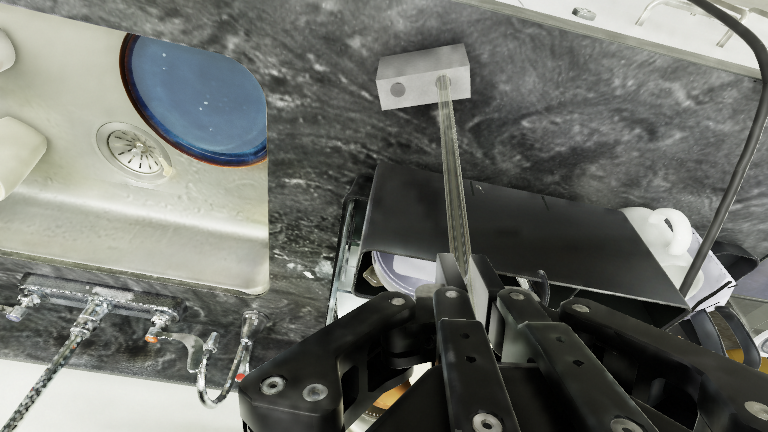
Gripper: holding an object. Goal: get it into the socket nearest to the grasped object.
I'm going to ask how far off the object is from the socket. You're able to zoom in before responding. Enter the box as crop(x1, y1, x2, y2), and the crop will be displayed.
crop(390, 50, 490, 150)
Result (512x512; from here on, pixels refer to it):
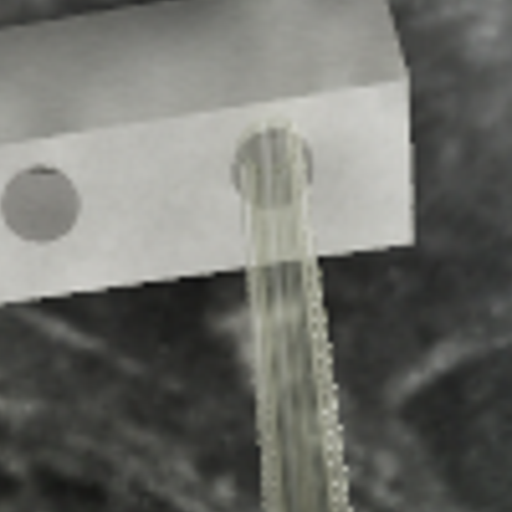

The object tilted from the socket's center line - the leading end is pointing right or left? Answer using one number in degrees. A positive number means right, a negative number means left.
0.7

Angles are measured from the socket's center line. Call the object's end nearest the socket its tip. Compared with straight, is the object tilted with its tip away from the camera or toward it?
It's tilted with its tip toward the camera.

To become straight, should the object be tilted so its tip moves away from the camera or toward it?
It should be tilted so its tip moves away from the camera.

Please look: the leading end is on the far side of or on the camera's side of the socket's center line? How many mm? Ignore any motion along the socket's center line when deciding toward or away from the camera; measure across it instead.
Camera's side, 4.7 mm

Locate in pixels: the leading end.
x=269, y=144

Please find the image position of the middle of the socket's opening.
x=272, y=169

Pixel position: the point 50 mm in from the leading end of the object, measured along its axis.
x=288, y=332

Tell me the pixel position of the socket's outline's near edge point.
x=267, y=129

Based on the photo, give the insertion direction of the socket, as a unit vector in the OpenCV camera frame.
[0.06, -0.68, 0.73]

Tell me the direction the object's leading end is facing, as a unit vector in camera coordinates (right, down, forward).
[0.06, -0.74, 0.67]

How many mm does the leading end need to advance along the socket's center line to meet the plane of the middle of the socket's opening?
2.0 mm

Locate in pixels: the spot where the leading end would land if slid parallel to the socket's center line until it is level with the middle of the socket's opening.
x=268, y=139

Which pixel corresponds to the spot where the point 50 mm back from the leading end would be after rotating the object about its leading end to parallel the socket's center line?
x=289, y=302
